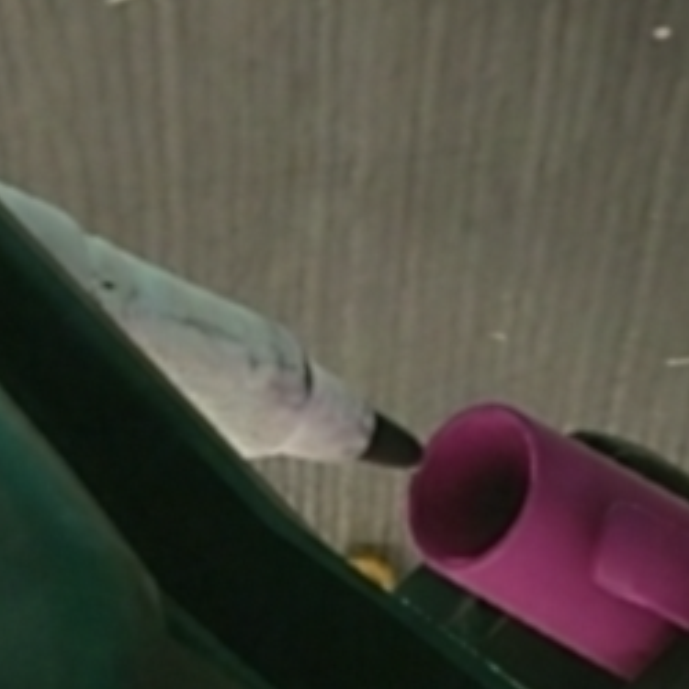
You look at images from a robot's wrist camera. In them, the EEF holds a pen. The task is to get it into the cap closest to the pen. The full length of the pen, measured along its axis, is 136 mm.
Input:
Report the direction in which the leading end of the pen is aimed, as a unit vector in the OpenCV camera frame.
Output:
[0.67, 0.41, 0.62]
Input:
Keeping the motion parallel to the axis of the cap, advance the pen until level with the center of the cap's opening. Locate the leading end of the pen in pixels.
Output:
[434, 466]
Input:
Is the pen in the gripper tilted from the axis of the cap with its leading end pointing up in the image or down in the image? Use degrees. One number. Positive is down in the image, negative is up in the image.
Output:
-5
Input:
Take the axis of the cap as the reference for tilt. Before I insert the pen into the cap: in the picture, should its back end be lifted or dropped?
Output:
Lifted
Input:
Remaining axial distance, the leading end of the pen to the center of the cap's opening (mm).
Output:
1 mm
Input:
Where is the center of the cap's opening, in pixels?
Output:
[470, 484]
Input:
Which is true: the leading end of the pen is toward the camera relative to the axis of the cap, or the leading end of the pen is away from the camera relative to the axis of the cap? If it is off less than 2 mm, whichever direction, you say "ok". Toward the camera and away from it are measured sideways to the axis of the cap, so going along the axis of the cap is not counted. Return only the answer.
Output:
away
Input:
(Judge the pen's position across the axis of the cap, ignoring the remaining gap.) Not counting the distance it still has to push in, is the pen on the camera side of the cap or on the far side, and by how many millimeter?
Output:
On the far side, 4 mm.
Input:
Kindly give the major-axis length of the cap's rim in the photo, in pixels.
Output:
151 px
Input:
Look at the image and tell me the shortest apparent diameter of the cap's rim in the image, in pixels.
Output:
106 px
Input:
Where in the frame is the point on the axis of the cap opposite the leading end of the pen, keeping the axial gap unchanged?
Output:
[455, 476]
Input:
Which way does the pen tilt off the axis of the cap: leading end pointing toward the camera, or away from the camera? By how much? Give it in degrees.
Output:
away, 8°
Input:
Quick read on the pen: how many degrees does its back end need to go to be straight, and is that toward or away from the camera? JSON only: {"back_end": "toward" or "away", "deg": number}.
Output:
{"back_end": "away", "deg": 8}
